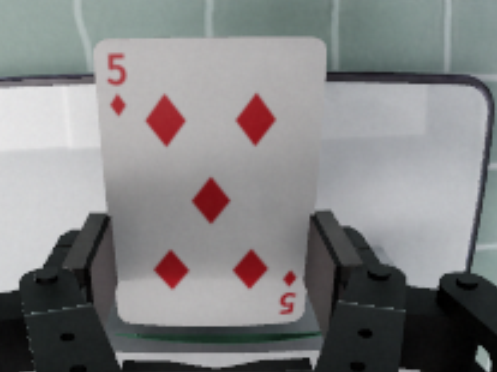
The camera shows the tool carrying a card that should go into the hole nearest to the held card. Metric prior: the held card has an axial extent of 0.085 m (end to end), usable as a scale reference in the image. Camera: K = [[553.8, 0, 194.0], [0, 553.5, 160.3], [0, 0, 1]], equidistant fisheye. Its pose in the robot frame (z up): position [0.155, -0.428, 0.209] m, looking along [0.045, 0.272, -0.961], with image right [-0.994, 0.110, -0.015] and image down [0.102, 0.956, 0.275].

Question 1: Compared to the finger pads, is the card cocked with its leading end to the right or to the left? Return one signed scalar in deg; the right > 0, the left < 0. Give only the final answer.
0.0
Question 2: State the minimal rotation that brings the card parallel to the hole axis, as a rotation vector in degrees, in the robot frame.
[8, -1, 0]
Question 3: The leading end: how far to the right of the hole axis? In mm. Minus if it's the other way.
-6.5
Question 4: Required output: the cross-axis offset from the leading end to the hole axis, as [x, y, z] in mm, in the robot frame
[-6.4, 0.6, 2.1]
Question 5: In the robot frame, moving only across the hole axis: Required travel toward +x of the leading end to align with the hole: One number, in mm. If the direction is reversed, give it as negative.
-6.4
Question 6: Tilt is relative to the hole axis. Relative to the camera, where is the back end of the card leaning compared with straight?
Toward the camera
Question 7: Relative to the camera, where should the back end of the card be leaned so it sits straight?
Away from the camera
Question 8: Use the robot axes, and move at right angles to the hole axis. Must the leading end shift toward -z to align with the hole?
No
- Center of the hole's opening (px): (232, 339)
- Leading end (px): (211, 324)
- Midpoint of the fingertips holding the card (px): (210, 248)
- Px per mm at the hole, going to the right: 3.3
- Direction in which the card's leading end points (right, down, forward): [0.01, 0.91, 0.40]
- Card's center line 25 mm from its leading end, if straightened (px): (211, 249)
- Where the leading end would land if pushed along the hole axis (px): (211, 335)
